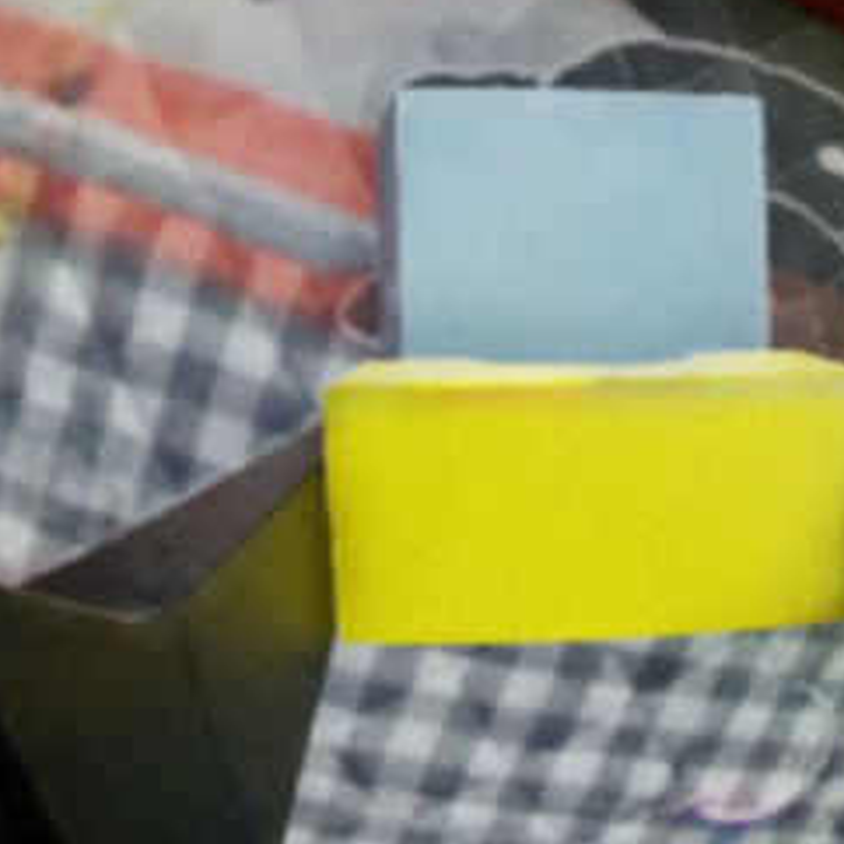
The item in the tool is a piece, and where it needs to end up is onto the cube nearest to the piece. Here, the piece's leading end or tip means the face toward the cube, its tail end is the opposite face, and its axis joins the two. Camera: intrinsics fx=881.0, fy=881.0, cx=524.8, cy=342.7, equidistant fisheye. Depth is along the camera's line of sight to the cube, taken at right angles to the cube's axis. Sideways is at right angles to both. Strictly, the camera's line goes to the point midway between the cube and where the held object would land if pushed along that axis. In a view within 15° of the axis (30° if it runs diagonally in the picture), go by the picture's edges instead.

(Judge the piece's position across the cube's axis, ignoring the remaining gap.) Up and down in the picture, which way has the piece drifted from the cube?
Down

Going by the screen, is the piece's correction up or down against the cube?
The correction is up on the screen.

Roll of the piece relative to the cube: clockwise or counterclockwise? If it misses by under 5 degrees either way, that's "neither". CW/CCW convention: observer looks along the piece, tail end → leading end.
neither

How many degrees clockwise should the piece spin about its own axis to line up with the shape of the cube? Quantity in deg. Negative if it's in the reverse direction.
-1

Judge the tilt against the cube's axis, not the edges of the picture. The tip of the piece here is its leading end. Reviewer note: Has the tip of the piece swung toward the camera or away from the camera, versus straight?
The tip has swung 11° away from the camera.

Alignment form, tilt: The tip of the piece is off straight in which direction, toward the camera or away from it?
The tip is off straight by 11° away from the camera.
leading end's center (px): (585, 462)
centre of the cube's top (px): (597, 288)
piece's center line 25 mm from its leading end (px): (606, 511)
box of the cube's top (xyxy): [392, 86, 772, 502]
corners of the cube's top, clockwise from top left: (392, 86), (765, 95), (772, 467), (408, 502)
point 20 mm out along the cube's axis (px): (643, 291)
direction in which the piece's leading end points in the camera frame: [-0.02, -0.08, 1.00]
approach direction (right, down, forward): [-0.22, -0.08, 0.97]
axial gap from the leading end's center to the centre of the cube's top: 15 mm
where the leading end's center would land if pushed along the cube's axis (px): (557, 441)
